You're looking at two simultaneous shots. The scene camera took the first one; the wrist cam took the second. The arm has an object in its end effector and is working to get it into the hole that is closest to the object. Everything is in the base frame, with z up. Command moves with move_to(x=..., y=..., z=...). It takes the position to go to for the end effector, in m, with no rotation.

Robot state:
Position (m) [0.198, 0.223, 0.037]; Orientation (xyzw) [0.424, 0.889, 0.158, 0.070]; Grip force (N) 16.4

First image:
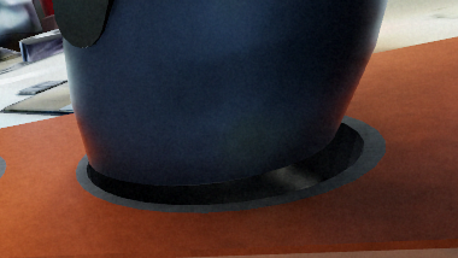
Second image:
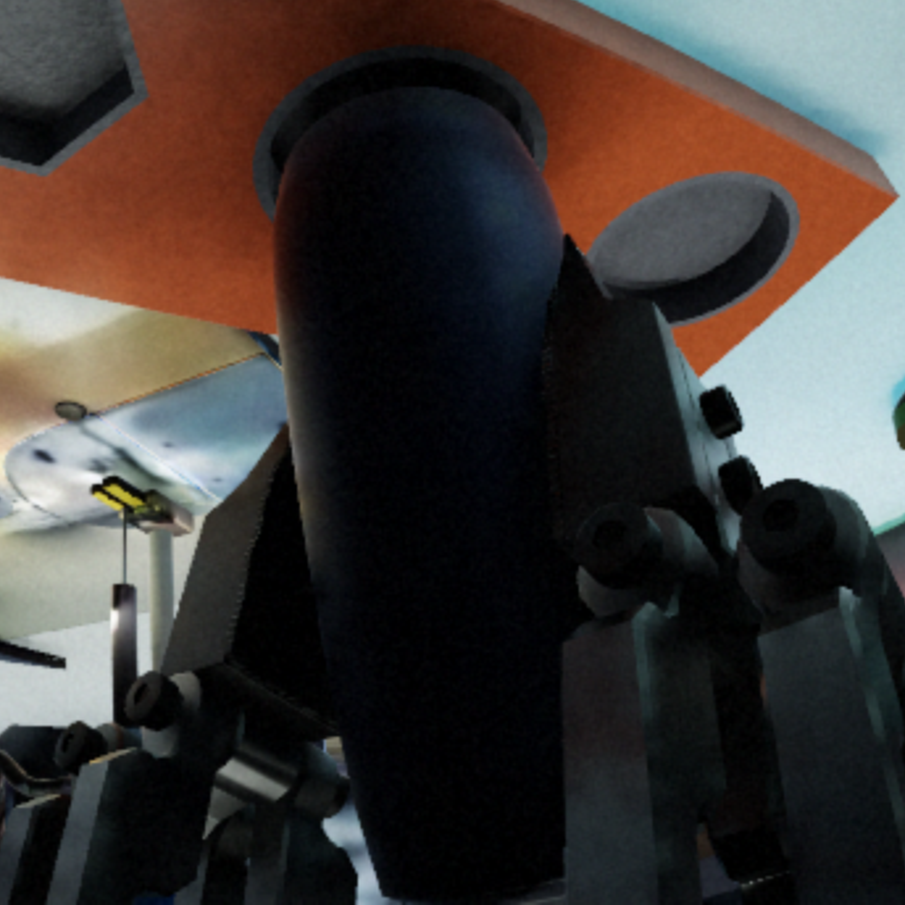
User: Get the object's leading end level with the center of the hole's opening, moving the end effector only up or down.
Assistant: move_to(x=0.198, y=0.223, z=0.037)
